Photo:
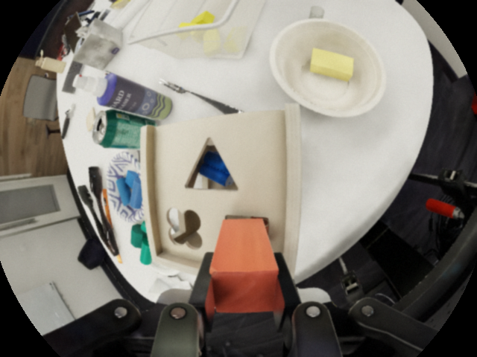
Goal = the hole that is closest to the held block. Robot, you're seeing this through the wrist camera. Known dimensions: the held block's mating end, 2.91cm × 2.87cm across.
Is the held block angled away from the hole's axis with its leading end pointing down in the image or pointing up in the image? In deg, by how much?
4° up

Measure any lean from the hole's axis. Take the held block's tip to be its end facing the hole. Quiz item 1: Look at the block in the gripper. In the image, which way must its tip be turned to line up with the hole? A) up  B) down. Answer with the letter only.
B

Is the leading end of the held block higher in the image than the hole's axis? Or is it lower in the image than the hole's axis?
Higher

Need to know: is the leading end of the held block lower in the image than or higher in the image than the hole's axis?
Higher

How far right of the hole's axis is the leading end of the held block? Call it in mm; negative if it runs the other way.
-0.3

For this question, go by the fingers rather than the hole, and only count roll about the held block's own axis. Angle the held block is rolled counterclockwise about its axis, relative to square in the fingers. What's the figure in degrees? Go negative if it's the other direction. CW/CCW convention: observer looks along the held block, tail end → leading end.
2

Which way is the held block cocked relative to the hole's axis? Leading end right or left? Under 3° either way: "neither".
Left

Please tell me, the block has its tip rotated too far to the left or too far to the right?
Too far to the left.

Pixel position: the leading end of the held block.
[243, 236]

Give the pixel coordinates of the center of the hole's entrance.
[246, 237]

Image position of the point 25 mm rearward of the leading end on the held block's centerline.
[243, 254]

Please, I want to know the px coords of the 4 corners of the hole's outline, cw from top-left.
[225, 214], [268, 217], [267, 258], [226, 253]

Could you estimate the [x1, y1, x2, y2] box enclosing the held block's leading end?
[222, 217, 262, 252]

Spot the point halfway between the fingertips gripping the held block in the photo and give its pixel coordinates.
[244, 267]

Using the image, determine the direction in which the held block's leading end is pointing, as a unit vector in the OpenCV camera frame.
[0.01, -0.15, 0.99]

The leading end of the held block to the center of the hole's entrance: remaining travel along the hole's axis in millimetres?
7.8 mm

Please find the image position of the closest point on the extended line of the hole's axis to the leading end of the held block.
[243, 241]

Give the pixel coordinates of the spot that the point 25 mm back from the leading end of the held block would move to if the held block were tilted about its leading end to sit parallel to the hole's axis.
[231, 251]

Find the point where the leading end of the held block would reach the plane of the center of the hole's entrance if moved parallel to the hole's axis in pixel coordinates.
[246, 232]

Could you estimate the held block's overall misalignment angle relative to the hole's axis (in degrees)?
18
